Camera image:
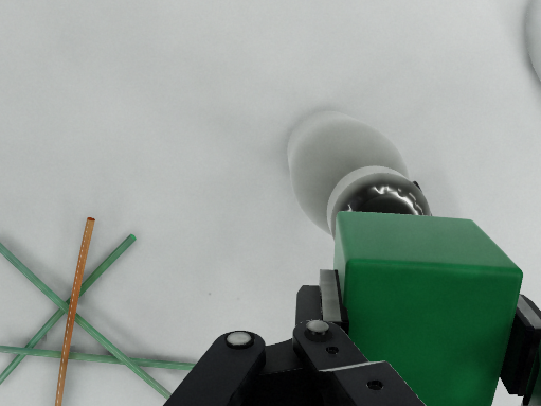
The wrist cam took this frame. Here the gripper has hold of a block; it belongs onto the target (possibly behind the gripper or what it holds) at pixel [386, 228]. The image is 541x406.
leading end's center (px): [399, 279]
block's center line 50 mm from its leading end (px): [427, 348]
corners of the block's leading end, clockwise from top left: [336, 209], [473, 218], [453, 340], [329, 336]
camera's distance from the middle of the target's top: 21.1 cm
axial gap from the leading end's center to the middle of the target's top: 2.63 cm
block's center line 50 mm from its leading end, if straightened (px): [437, 344]
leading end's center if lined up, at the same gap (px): [400, 249]
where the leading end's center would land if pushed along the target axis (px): [385, 255]
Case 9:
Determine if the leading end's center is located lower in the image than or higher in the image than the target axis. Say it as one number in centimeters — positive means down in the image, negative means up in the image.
1.15
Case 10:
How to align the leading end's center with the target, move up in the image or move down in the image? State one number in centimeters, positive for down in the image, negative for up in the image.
-1.15
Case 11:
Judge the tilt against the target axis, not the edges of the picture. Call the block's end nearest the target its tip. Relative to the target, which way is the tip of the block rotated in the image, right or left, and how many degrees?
Right, 3 degrees
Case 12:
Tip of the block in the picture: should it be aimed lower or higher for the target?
lower
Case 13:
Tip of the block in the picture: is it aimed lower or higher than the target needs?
higher
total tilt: 4°
